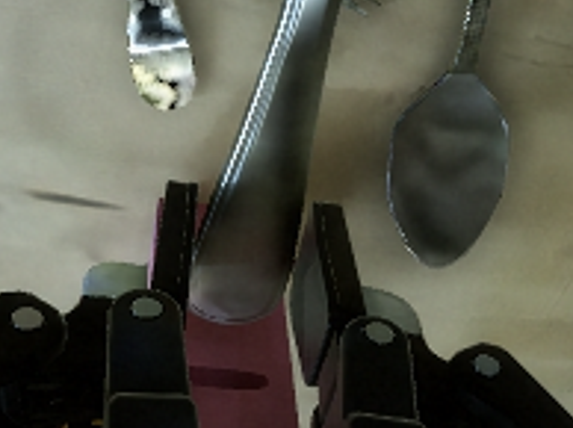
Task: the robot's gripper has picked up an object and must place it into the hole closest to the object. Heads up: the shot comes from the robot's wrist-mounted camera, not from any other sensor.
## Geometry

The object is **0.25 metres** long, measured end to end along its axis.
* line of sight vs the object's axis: 33.7 degrees
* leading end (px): [225, 319]
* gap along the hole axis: 15 mm
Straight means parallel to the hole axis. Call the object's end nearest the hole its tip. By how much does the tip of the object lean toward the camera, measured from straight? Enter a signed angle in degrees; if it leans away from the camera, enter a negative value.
-10.7°
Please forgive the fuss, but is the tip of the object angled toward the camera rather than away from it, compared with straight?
No
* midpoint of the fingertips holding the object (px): [245, 228]
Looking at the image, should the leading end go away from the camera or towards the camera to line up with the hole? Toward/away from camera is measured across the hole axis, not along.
towards
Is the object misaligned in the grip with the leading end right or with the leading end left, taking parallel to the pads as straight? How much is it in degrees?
0.1 degrees right
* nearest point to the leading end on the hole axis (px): [229, 341]
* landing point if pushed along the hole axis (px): [215, 356]
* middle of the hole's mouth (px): [219, 378]
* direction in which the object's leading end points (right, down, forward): [-0.16, 0.76, 0.63]
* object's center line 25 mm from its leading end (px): [241, 259]
